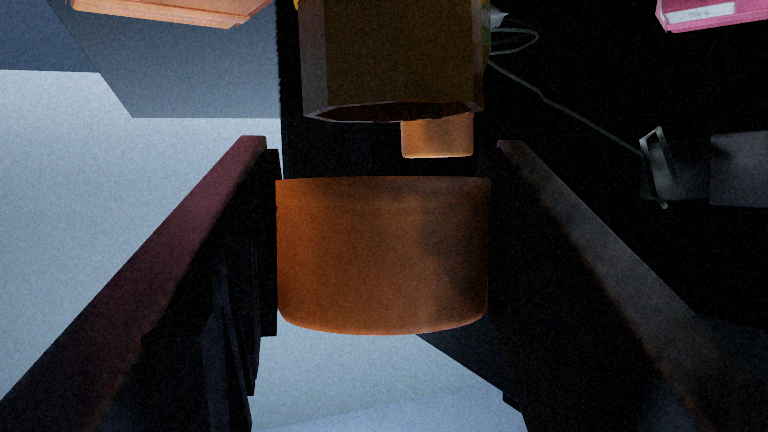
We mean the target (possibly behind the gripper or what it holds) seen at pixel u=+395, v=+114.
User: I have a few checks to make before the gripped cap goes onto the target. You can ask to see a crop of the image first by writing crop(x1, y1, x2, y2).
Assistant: crop(190, 0, 540, 350)
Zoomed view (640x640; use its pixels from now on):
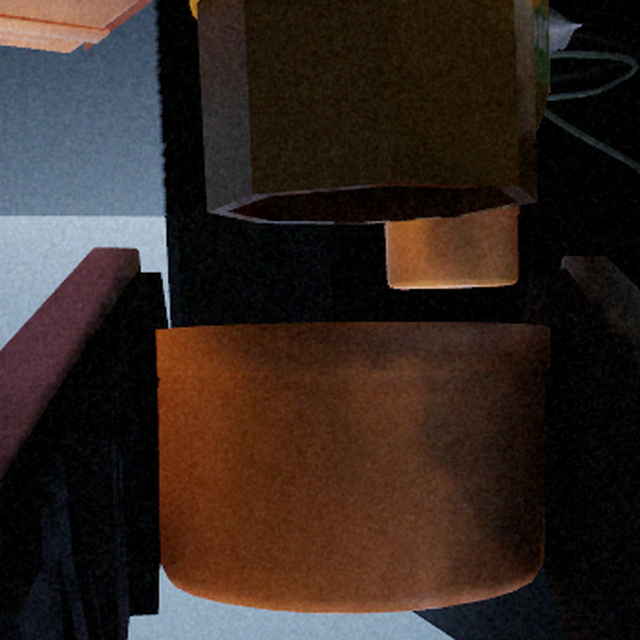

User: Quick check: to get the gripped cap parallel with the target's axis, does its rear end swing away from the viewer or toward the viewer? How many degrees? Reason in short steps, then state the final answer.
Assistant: If it were straight, the gripped cap would be seen about 91° from end-on
It's seen about 88° from end-on
Its rear end leans 91 - 88 = 3° toward the viewer, so its leading end points away from the viewer
Final answer: Away, 3 degrees

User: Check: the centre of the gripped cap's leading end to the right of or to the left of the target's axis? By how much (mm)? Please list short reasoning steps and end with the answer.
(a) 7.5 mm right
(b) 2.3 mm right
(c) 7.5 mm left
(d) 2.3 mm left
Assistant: Leading end at [349, 331], target at [375, 208]
Gap along the axis ≈ 9.4 mm
Pushed straight on, it lands at [345, 210]
Its miss has a component of 29.9 px to the left
Scale that way ≈ 12.82 px/mm
Offset = 29.9 / 12.82 = 2.3 mm
Final answer: d

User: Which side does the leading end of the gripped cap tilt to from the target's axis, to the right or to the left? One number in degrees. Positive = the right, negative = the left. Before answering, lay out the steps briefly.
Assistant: Leading end at [349, 331]
10 mm back along its center line: [351, 457]
If it were straight, that would be at [354, 456]
The difference has a component of 2.7 px to the left
At about 12.57 px/mm, that's 2.7 / 12.57 = 0.2 mm
Its rear end leans asin(0.2 / 10) = 1° that way, so its leading end points to the right
Final answer: 1

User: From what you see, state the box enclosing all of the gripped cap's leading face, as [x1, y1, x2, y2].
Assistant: [149, 321, 547, 337]

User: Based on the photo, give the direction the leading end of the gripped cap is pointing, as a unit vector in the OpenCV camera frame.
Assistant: [-0.01, -1.00, -0.03]

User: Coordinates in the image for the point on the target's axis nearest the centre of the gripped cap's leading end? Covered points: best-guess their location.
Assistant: [379, 330]
